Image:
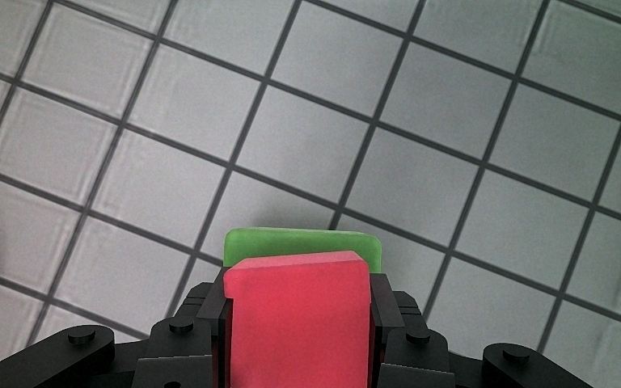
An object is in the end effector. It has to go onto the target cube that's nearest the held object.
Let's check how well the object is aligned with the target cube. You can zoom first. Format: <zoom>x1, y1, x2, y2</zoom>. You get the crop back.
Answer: <zoom>160, 58, 490, 388</zoom>
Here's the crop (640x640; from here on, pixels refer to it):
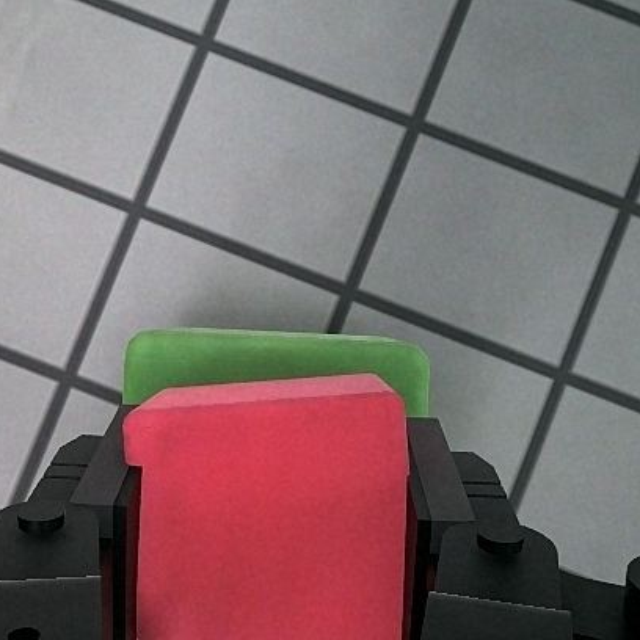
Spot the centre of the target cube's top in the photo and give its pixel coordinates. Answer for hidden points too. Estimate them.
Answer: (270, 489)
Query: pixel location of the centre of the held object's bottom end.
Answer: (277, 495)
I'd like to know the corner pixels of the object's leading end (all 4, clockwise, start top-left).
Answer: (157, 388), (380, 372), (398, 602), (173, 619)
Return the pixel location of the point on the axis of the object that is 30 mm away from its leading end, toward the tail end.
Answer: (273, 537)
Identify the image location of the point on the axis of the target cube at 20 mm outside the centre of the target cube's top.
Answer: (268, 513)
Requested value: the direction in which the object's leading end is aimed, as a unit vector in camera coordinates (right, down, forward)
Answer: [0.00, 0.03, 1.00]
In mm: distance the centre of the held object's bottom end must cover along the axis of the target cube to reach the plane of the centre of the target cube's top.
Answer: Hard to tell from nearly end-on: about 0 to 15 mm. A look from the side would help.
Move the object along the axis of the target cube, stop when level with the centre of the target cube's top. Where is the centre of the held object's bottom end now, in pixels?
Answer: (277, 492)
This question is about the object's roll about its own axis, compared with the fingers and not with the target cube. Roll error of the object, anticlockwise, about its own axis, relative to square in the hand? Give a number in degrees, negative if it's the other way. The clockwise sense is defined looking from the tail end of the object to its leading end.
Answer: 7
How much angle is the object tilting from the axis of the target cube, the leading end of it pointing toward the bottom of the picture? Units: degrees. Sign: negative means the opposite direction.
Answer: -1
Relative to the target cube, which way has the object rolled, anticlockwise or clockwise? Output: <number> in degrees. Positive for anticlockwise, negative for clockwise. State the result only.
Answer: 7
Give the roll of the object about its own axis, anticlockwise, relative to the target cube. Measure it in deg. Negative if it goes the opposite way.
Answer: 7
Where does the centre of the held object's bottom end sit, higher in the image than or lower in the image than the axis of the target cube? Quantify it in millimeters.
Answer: Lower, 0.3 mm
